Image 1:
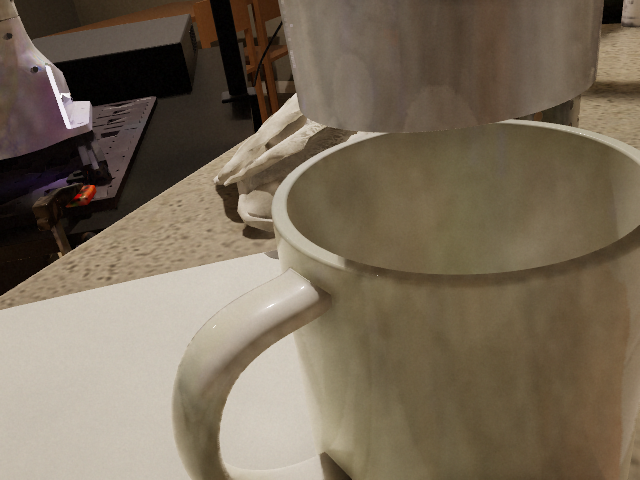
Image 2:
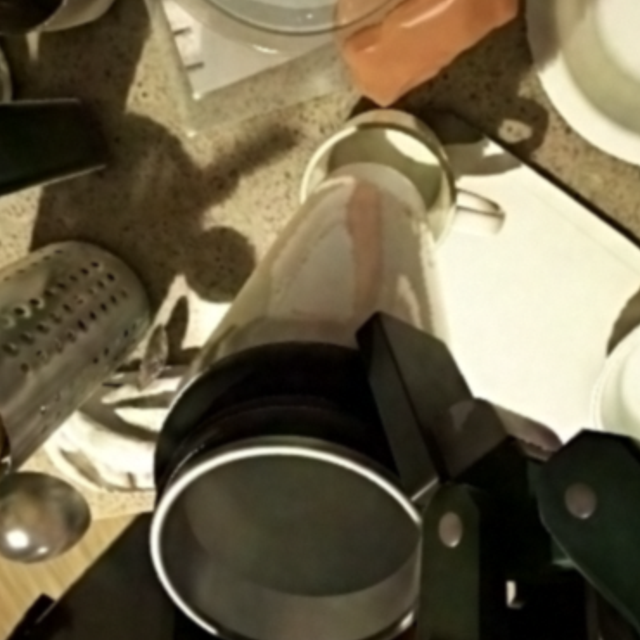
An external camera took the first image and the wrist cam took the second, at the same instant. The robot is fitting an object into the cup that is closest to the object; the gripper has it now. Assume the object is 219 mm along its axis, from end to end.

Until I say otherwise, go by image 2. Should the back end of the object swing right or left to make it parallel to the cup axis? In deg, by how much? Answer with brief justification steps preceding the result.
Leading end at (365, 224)
50 mm back along its center line: (359, 254)
If it were straight, that would be at (357, 252)
The difference has a component of 1.4 px right
At about 2.1 px/mm, that's 1.4 / 2.1 = 0.7 mm
Its back end leans asin(0.7 / 50) = 1° that way, so its leading end points left
Answer: 1° left
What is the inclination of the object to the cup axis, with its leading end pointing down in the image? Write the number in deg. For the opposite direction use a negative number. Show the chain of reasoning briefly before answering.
Leading end at (365, 224)
50 mm back along its center line: (359, 254)
If it were straight, that would be at (357, 252)
The difference has a component of 2.0 px down in the image
At about 2.0 px/mm, that's 2.0 / 2.0 = 1.0 mm
Its back end leans asin(1.0 / 50) = 1° that way, so its leading end points up in the image
Answer: -1
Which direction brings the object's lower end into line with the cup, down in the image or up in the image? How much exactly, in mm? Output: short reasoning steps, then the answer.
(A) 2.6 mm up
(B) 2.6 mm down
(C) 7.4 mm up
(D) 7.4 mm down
Leading end at (365, 224), cup at (377, 202)
Gap along the axis ≈ 21.7 mm
Pushed straight in, it lands at (368, 214)
Its miss has a component of 12.2 px down in the image
Scale that way ≈ 1.64 px/mm
Offset = 12.2 / 1.64 = 7.4 mm
Answer: C
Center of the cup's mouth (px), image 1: (456, 179)
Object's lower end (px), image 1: (439, 83)
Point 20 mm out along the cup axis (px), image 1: (455, 99)
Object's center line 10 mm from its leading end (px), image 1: (436, 41)
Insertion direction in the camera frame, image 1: [0.13, 0.87, 0.48]
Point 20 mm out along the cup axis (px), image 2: (375, 210)
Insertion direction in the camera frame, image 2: [0.07, -0.34, 0.94]
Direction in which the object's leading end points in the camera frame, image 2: [0.05, -0.36, 0.93]
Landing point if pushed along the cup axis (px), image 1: (441, 166)
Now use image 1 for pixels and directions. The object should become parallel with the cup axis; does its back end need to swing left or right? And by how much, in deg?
1° right
